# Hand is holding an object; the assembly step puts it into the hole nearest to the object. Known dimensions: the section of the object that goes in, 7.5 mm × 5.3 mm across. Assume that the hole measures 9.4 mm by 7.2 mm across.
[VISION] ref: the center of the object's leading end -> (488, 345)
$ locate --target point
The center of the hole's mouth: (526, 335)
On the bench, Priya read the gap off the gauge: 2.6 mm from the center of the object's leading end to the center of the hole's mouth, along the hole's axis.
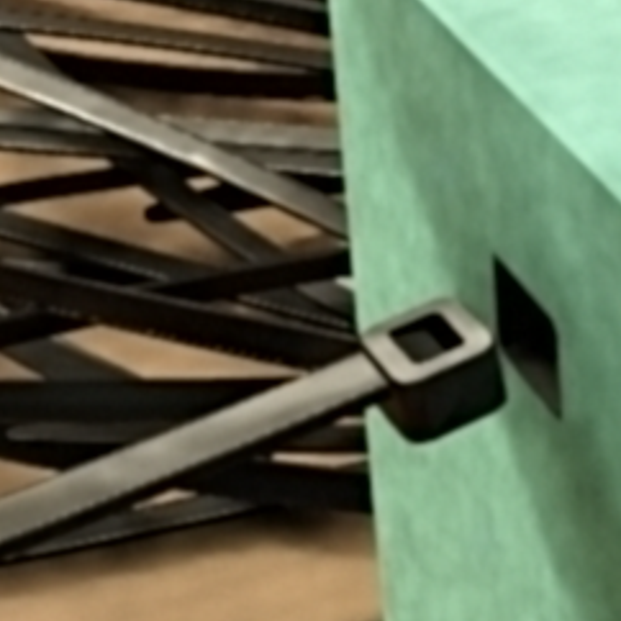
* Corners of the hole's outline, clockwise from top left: (494, 255), (555, 324), (559, 418), (499, 346)
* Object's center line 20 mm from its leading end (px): (165, 469)
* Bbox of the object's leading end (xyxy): [459, 286, 517, 406]
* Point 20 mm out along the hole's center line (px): (204, 433)
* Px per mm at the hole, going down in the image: 15.5
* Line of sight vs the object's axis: 74.0°
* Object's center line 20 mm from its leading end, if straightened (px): (158, 445)
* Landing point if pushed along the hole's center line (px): (526, 334)
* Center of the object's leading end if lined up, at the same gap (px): (487, 347)
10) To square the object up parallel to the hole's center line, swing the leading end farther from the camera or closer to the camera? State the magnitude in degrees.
Farther, 1.3°
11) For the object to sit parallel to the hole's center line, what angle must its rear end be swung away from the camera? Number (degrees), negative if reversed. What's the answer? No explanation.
-1.3
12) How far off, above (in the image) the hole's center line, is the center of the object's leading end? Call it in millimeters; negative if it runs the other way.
0.1
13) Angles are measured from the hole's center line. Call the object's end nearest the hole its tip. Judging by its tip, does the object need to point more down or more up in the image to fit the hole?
down
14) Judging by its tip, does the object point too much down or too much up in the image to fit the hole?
up
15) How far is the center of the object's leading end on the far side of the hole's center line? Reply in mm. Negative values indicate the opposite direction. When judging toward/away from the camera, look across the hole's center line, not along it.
-0.2
